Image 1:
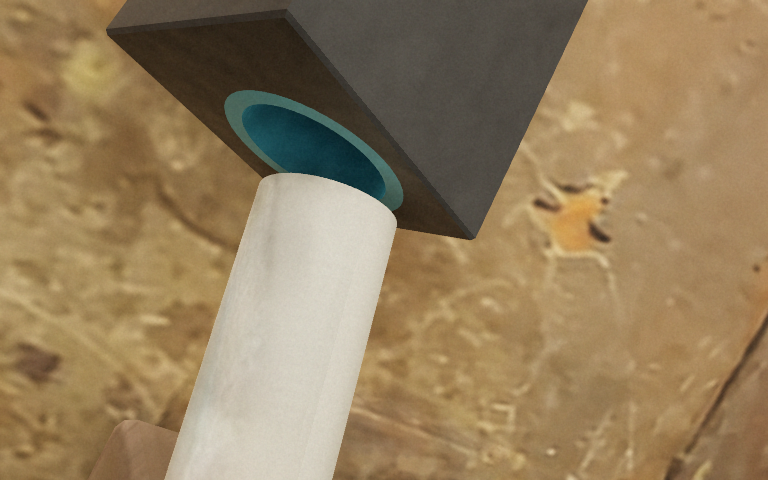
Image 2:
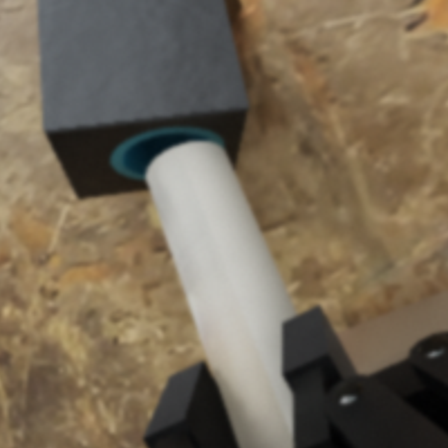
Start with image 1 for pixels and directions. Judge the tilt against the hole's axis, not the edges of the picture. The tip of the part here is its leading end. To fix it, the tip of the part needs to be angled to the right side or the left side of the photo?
It needs to be angled to the right side.
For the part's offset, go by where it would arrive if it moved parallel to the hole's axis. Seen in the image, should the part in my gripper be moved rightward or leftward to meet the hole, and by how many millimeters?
Leftward, 4.7 mm
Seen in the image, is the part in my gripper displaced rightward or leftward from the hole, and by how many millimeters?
Rightward, 4.7 mm
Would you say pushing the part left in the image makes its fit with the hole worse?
No
